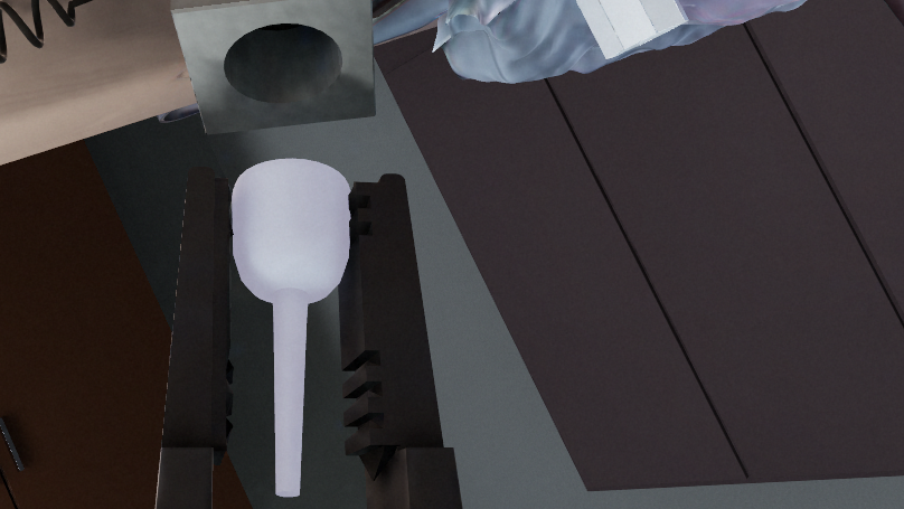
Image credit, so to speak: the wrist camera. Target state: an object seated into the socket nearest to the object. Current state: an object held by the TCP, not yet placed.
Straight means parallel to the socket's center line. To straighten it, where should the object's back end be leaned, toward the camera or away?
It should be leaned toward the camera.
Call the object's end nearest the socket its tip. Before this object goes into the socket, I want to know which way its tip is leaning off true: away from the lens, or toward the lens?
Toward the lens
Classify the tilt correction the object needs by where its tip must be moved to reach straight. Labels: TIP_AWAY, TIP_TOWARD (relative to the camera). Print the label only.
TIP_AWAY
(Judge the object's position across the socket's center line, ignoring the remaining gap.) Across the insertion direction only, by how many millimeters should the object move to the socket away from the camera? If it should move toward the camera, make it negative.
-8.2 mm
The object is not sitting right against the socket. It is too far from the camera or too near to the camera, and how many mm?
Too far from the camera, by 8.2 mm.
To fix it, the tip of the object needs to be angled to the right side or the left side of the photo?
It needs to be angled to the left side.
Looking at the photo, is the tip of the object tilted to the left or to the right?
To the right.
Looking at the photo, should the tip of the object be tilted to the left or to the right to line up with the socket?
To the left.
